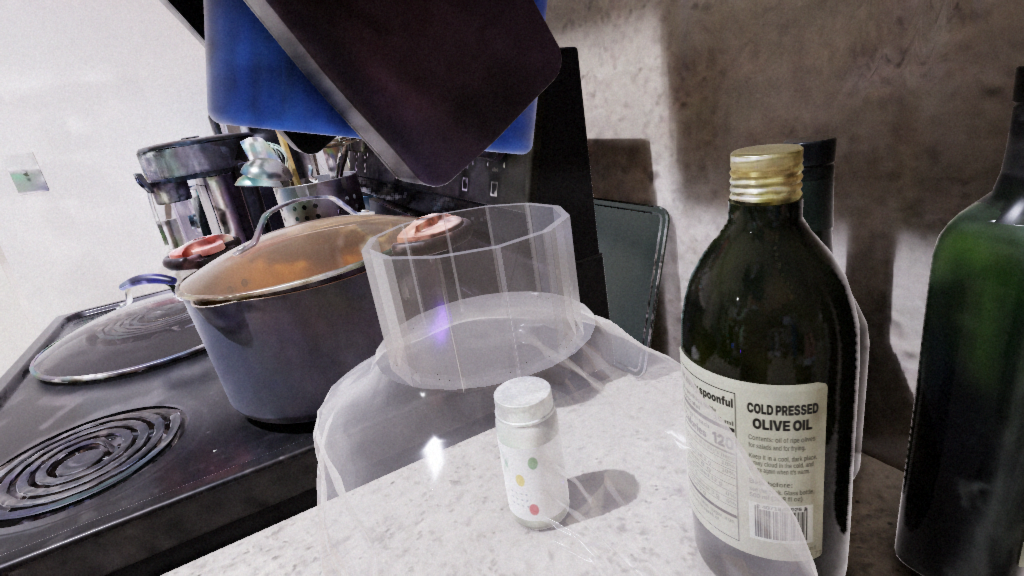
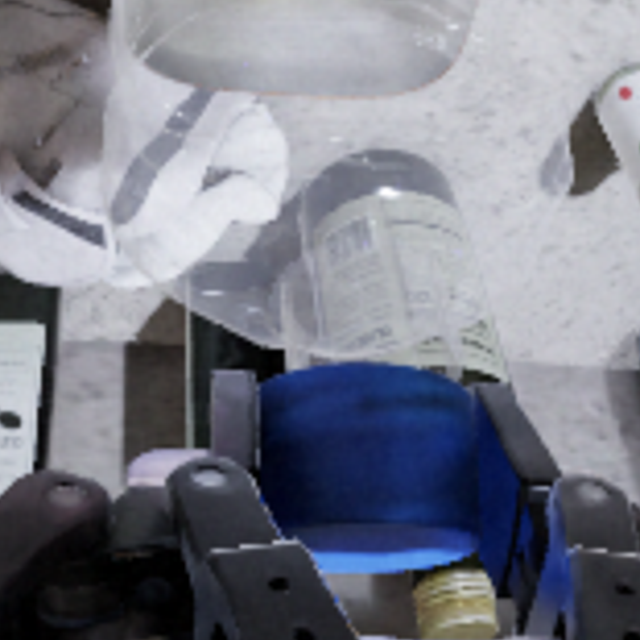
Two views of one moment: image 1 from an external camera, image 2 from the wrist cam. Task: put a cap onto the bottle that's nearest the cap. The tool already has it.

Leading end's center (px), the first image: x=381, y=140
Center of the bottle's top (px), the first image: x=465, y=227
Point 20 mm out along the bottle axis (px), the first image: x=444, y=108
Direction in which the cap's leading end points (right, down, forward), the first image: [-0.10, 0.96, 0.24]
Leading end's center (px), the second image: x=357, y=405
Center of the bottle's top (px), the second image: x=377, y=377
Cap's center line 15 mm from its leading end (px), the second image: x=358, y=487
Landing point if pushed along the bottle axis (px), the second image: x=346, y=331
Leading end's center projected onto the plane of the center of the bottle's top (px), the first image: x=407, y=257
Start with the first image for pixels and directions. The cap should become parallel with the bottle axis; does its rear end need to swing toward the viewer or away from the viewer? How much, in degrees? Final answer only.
3° toward
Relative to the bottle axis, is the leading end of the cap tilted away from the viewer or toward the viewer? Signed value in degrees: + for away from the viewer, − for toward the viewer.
-3
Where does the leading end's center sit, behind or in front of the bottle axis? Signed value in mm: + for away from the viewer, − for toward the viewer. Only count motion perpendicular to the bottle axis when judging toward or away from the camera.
-13.6
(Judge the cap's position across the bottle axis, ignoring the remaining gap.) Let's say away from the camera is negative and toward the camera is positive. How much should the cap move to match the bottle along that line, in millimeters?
-13.6 mm
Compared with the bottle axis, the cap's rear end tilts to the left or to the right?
Right
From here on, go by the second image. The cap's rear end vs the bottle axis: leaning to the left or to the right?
Left
